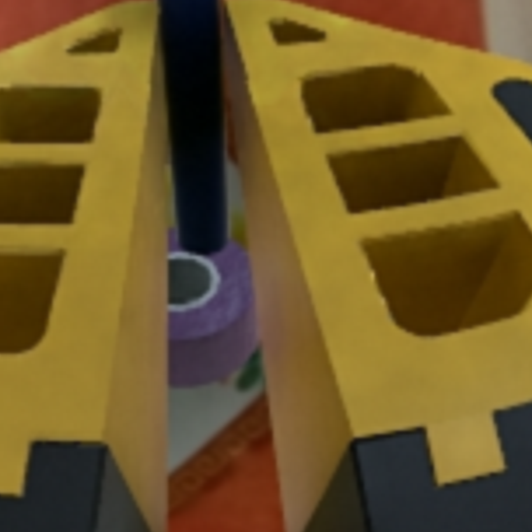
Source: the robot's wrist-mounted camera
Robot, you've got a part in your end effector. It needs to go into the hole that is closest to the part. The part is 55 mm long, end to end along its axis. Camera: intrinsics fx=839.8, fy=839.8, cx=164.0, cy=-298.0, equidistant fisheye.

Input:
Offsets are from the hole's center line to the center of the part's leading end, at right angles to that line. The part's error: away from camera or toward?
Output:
Toward the camera.
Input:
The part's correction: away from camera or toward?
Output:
Away from the camera.
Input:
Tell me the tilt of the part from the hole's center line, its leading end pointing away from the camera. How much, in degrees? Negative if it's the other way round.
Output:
-2.7
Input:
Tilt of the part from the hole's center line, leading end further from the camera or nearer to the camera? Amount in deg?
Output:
2.7° nearer
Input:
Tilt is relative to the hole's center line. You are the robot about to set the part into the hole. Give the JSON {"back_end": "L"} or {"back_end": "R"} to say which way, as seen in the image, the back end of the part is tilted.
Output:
{"back_end": "R"}
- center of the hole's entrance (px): (179, 280)
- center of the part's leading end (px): (203, 240)
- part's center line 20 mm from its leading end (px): (196, 127)
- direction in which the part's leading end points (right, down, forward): [0.06, 0.98, 0.17]
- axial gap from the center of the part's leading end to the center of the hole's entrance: 21 mm
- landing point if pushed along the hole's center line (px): (212, 326)
